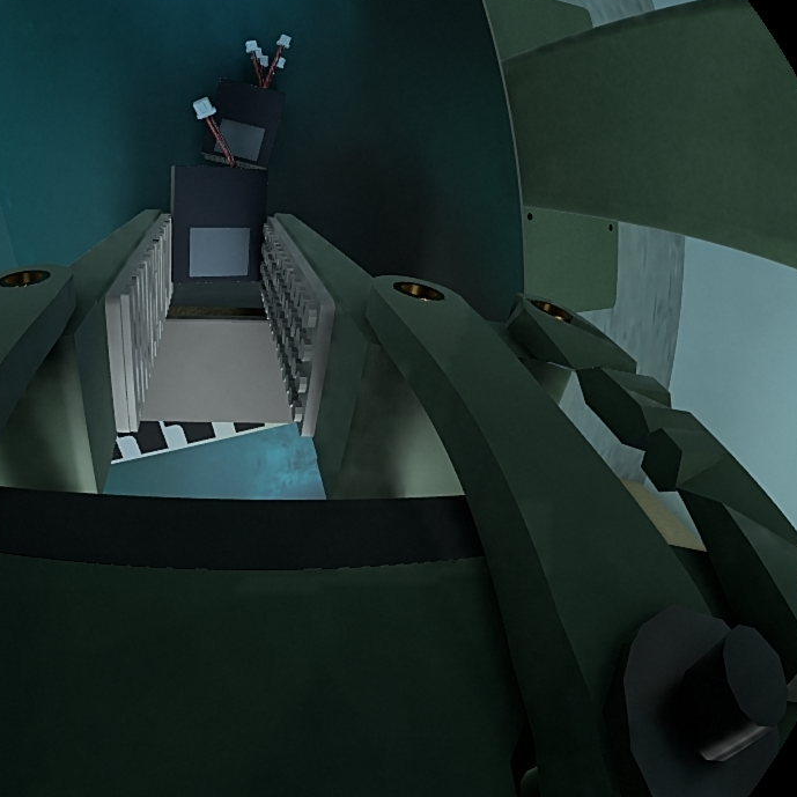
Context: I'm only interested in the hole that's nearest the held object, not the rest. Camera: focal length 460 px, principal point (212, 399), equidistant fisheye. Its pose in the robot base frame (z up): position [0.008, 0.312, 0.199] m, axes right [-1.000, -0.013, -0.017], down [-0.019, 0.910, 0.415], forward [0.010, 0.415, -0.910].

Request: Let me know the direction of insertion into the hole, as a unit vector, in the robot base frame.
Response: [0.00, 1.00, 0.00]
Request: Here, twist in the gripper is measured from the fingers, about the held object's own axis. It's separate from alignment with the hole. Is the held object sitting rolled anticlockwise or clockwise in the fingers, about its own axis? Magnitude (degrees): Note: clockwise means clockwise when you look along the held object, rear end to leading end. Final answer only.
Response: Anticlockwise, 17°
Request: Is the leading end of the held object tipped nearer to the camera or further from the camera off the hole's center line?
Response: Further
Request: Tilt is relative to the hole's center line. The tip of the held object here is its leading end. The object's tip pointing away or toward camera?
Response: away
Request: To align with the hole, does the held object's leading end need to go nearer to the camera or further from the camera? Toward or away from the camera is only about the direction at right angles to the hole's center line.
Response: Further
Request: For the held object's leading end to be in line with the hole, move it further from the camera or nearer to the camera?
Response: Further
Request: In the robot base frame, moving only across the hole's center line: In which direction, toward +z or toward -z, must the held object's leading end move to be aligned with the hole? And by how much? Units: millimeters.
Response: -z, 8 mm
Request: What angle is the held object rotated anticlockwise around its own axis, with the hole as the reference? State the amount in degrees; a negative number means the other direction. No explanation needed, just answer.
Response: +17
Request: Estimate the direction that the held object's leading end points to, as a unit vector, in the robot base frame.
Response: [0.02, 1.00, -0.03]
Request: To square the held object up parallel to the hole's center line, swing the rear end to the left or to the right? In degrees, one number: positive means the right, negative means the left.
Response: -1
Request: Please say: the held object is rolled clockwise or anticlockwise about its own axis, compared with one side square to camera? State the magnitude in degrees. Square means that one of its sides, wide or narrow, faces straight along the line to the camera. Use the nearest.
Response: Anticlockwise, 17°
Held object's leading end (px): (216, 280)
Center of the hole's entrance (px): (217, 311)
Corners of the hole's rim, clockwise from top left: (167, 306), (268, 308), (271, 316), (163, 314)
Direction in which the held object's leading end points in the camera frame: [-0.03, 0.90, 0.44]
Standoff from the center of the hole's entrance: 10 mm
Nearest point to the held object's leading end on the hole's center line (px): (218, 276)
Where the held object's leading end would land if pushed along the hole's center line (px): (216, 317)
